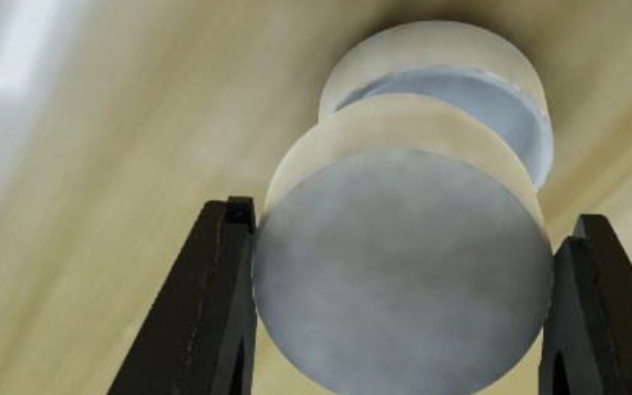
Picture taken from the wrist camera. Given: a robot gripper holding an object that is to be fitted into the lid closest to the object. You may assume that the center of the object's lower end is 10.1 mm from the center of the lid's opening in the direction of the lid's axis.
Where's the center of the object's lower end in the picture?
(399, 194)

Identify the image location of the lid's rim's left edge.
(325, 164)

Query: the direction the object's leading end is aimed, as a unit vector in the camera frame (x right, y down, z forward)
[0.11, -0.37, 0.92]

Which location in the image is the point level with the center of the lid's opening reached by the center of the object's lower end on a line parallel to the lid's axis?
(398, 144)

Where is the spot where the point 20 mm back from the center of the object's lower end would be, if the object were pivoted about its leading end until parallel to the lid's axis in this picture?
(403, 315)

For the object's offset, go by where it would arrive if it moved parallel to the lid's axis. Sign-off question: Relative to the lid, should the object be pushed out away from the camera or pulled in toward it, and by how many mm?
Out away from the camera, 3.2 mm

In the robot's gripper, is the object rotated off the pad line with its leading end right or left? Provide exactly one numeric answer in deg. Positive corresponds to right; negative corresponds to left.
0

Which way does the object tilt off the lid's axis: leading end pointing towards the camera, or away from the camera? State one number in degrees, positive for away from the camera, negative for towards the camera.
20

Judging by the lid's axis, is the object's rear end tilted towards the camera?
Yes

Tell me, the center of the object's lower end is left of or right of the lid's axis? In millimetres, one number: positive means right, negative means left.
-4.9

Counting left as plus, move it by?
-4.9 mm
